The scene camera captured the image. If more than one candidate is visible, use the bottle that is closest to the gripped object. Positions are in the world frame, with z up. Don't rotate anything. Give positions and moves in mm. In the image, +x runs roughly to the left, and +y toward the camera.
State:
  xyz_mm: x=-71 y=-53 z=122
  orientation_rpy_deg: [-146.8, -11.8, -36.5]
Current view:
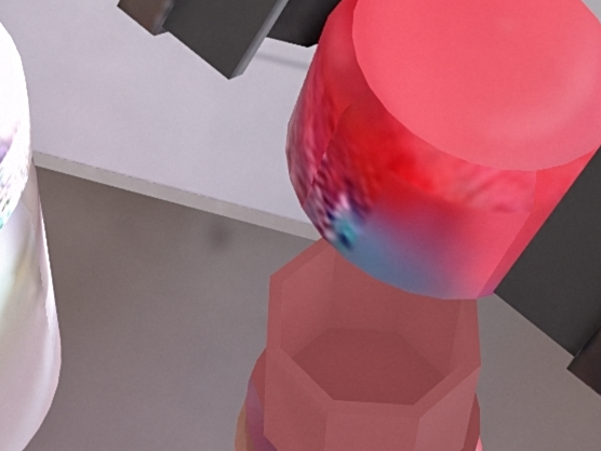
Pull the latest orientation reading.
[-146.8, -11.8, -36.5]
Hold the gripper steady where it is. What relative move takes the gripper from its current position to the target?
x=0 y=0 z=0
